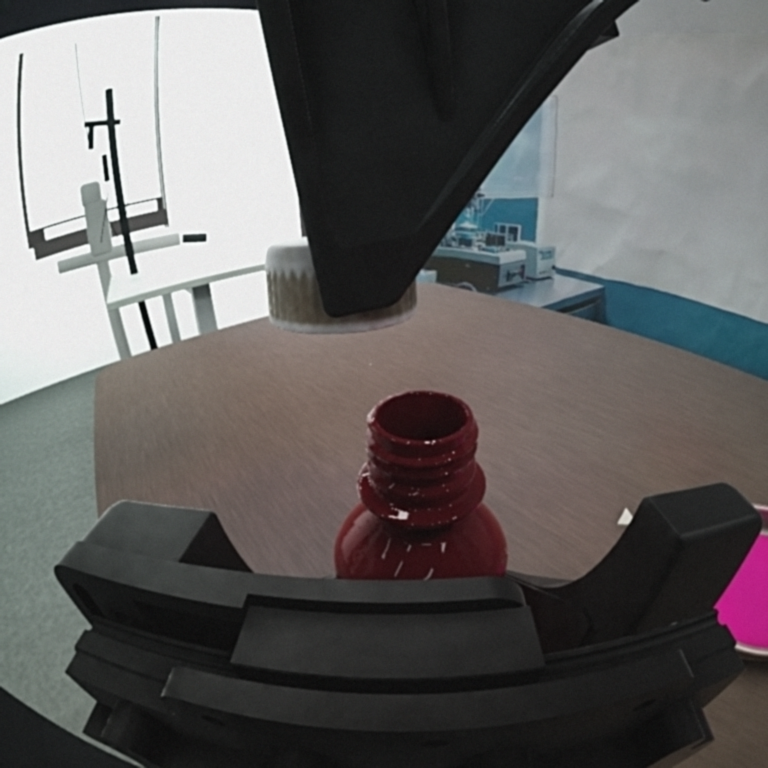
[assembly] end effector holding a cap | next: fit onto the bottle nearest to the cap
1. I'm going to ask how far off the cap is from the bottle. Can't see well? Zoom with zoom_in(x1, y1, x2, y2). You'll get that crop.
zoom_in(140, 220, 520, 600)
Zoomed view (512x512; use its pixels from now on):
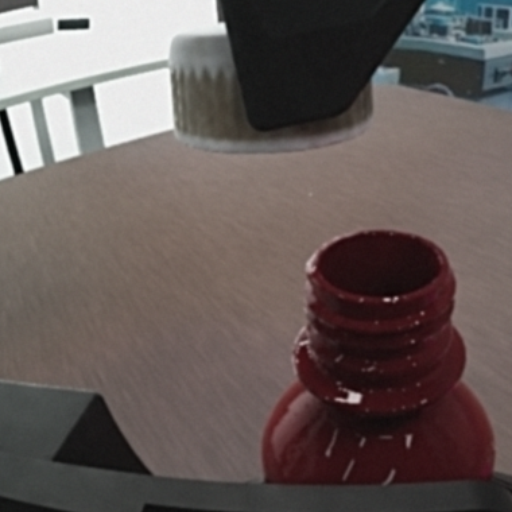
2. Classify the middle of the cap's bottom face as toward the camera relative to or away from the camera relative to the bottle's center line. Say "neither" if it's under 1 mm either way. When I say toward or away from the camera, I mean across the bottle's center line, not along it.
neither
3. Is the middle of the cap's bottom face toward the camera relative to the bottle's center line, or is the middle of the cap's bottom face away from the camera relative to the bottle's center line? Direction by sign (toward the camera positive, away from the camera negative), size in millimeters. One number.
0.2
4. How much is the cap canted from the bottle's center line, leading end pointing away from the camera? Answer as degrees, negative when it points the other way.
-1
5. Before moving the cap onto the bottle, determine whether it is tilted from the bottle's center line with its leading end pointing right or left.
left
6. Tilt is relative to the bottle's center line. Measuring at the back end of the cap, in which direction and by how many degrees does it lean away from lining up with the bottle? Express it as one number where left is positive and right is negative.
-2°
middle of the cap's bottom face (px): [273, 123]
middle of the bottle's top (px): [380, 261]
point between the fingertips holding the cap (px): [293, 95]
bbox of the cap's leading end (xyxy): [174, 101, 372, 154]
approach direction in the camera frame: [0.05, 0.89, 0.45]
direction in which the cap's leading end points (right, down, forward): [0.02, 0.90, 0.43]
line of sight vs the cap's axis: 75 deg
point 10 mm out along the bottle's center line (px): [379, 208]
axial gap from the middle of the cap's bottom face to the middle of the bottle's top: 25.4 mm
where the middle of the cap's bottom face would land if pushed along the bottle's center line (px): [287, 266]
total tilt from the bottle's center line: 2 deg
